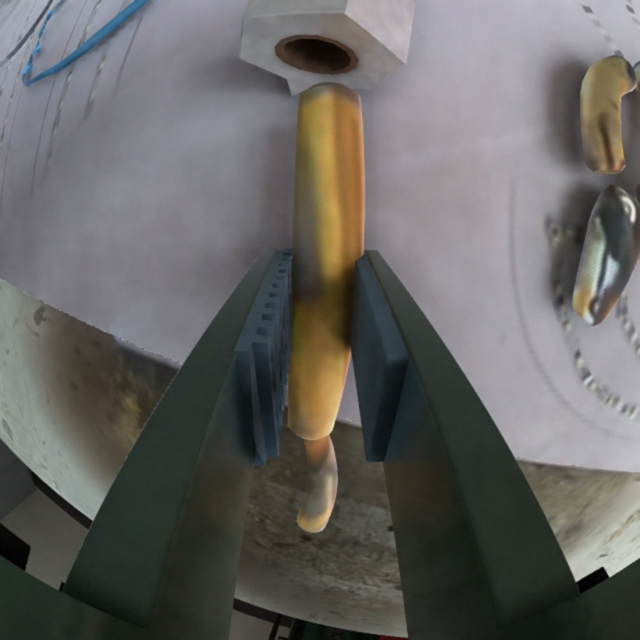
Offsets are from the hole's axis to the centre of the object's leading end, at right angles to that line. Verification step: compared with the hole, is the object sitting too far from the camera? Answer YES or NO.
YES
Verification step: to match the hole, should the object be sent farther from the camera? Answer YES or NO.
NO
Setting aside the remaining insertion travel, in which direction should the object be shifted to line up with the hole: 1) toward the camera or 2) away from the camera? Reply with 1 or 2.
1
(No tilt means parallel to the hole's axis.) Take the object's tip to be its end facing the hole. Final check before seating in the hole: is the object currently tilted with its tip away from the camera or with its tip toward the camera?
It is tilted with its tip 2° away from the camera.
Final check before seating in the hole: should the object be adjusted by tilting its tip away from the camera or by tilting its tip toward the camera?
It should be adjusted by tilting its tip 2° toward the camera.
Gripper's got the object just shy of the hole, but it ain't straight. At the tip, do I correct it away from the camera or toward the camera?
Toward
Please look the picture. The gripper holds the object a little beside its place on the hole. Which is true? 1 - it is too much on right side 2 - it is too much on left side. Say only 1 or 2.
1
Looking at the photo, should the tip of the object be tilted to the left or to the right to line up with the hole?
To the right.
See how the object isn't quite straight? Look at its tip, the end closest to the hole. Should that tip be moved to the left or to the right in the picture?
Right
